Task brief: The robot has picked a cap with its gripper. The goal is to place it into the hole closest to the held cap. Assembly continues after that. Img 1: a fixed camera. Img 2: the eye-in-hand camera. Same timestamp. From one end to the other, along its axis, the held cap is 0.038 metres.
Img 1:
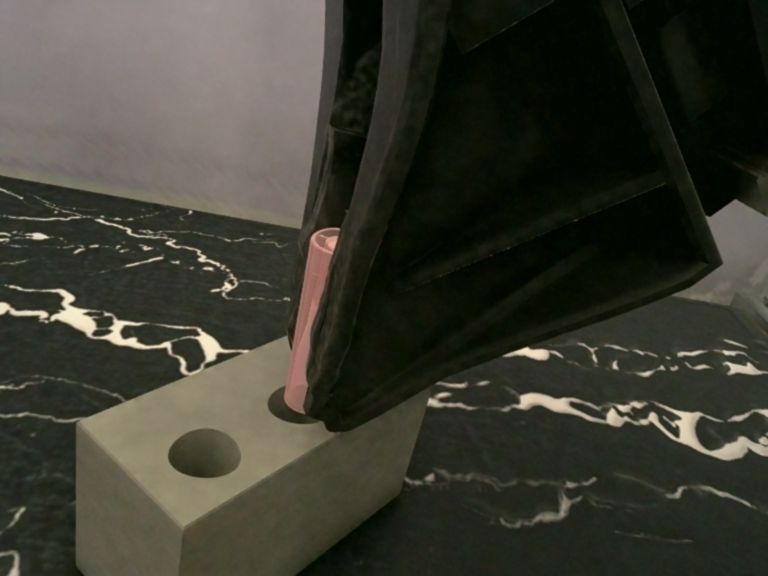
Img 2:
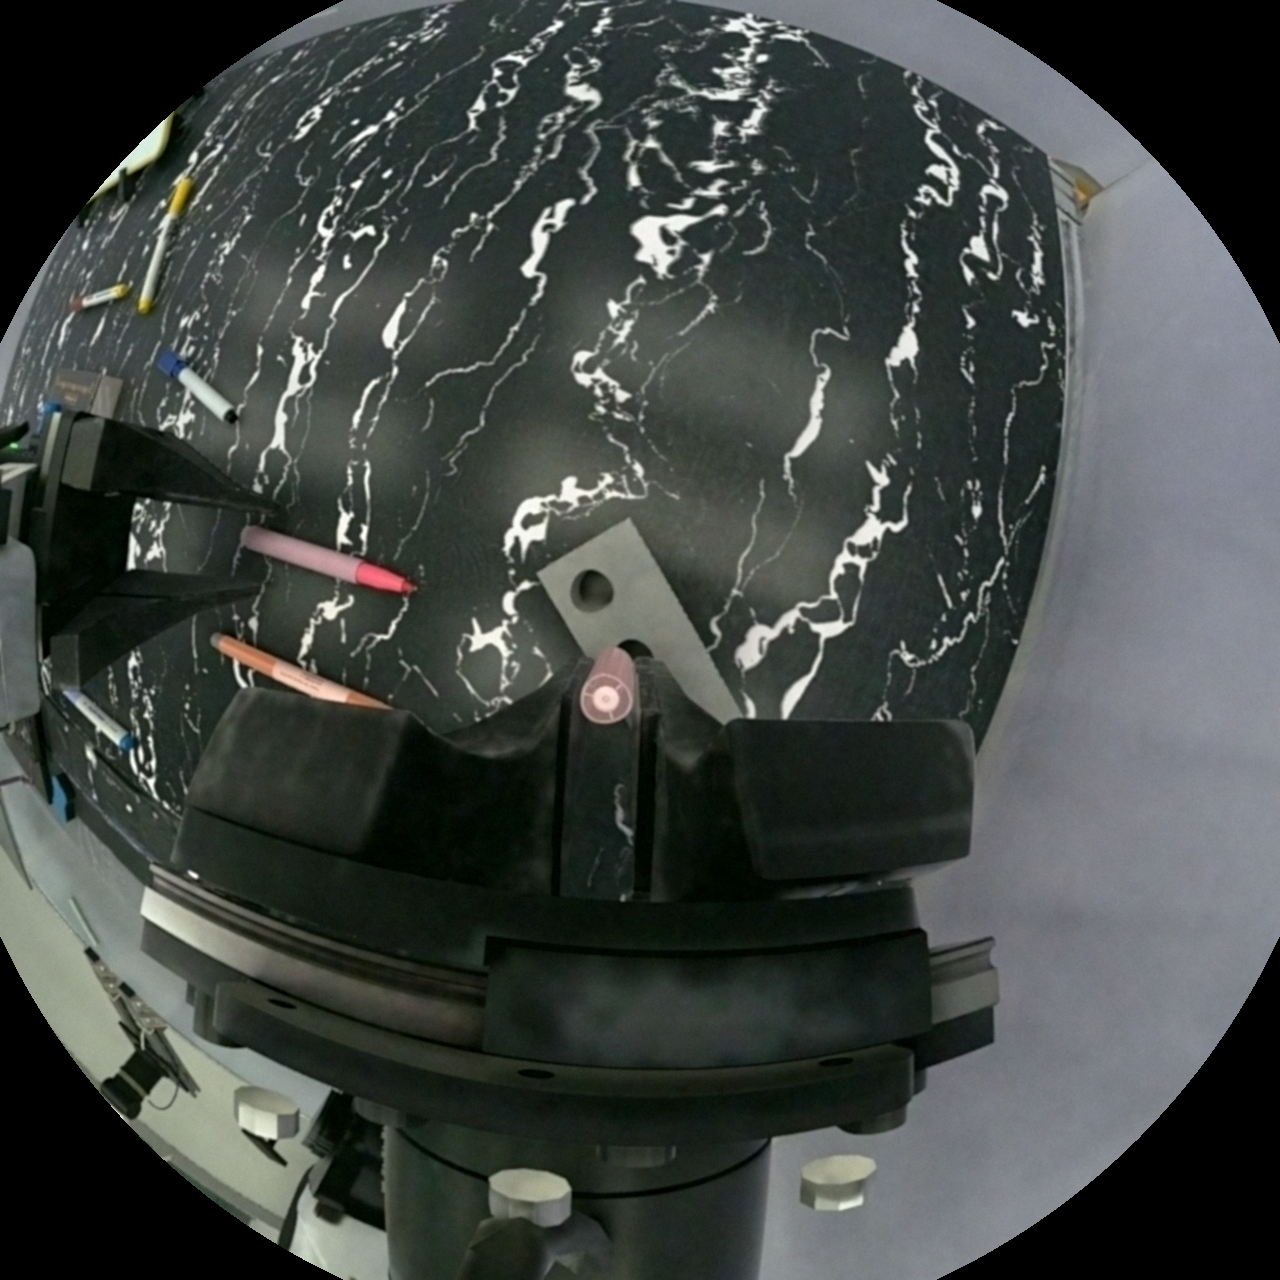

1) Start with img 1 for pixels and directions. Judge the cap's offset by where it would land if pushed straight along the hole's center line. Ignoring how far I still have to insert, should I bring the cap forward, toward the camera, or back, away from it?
I should bring it back.
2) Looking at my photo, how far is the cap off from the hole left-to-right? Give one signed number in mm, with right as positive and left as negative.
+2.4 mm
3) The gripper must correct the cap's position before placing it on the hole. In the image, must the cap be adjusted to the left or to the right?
To the left
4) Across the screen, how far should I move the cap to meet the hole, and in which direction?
2.4 mm to the left
